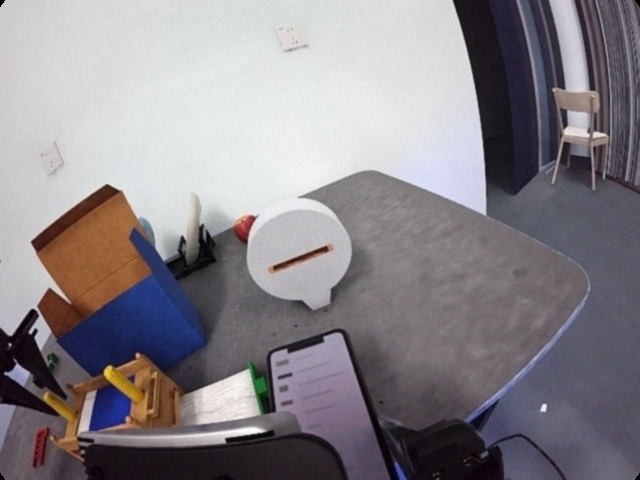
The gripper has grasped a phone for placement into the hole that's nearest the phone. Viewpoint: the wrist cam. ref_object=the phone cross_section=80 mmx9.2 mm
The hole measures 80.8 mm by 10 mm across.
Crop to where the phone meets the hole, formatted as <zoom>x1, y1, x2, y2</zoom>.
<zoom>120, 170, 430, 480</zoom>
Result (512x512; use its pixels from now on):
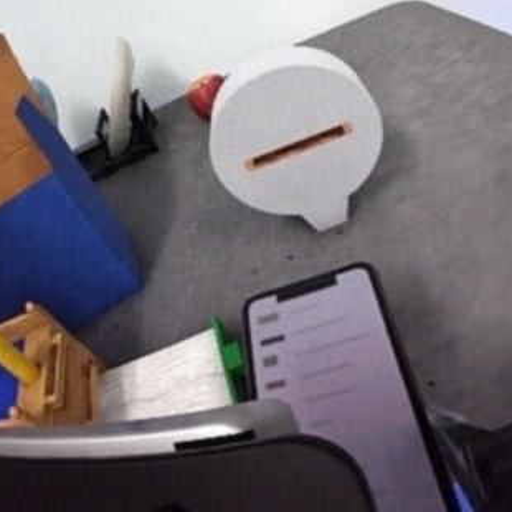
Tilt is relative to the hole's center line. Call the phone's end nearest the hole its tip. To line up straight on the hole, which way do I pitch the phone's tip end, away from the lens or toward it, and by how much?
Away from the lens, 5.4°
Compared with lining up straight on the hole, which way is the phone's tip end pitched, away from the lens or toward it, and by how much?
Toward the lens, 5.4°
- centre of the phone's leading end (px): (306,281)
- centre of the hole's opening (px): (298,147)
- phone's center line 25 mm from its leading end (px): (314,318)
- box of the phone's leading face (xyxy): [247, 257, 366, 302]
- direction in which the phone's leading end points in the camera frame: [-0.19, -0.53, 0.82]
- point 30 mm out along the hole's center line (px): (303,167)
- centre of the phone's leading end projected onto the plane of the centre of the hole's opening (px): (279,149)
